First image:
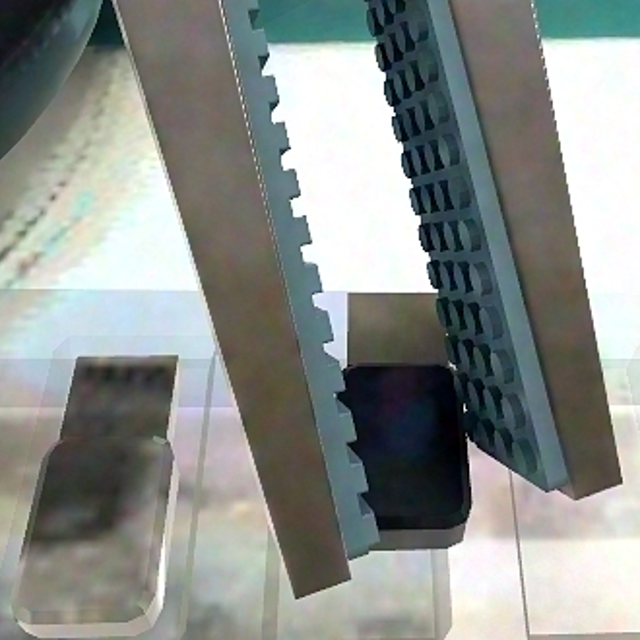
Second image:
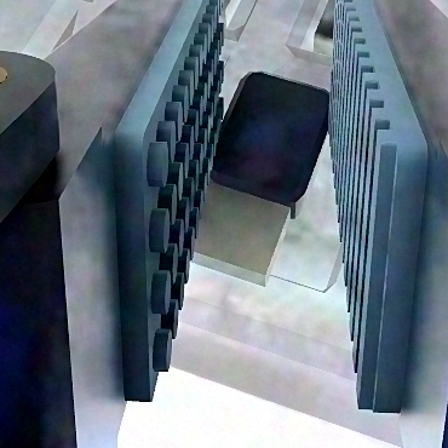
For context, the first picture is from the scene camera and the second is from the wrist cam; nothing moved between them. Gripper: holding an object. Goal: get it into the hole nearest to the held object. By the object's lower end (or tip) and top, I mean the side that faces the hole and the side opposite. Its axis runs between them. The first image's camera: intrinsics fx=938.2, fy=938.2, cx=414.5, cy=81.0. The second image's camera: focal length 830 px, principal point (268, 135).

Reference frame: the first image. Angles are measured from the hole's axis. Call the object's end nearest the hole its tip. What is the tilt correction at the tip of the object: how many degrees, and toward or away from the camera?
4° away from the camera
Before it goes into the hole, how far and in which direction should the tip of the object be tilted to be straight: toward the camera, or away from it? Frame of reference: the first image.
4° away from the camera
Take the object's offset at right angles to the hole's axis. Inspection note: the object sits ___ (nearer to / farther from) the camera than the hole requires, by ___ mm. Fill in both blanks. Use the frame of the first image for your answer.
Farther from, 6 mm
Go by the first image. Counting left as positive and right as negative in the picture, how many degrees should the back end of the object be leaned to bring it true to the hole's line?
-2°
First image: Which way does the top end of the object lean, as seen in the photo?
Left
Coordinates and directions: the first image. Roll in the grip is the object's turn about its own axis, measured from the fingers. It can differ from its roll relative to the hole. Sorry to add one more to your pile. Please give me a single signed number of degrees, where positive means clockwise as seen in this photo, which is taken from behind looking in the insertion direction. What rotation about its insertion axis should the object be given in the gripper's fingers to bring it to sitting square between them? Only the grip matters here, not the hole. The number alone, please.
-17
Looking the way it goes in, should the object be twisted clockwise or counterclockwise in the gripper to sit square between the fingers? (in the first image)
It should be twisted counterclockwise in the gripper.
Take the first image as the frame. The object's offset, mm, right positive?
4 mm
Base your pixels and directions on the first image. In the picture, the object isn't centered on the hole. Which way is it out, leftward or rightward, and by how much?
Rightward, 4 mm
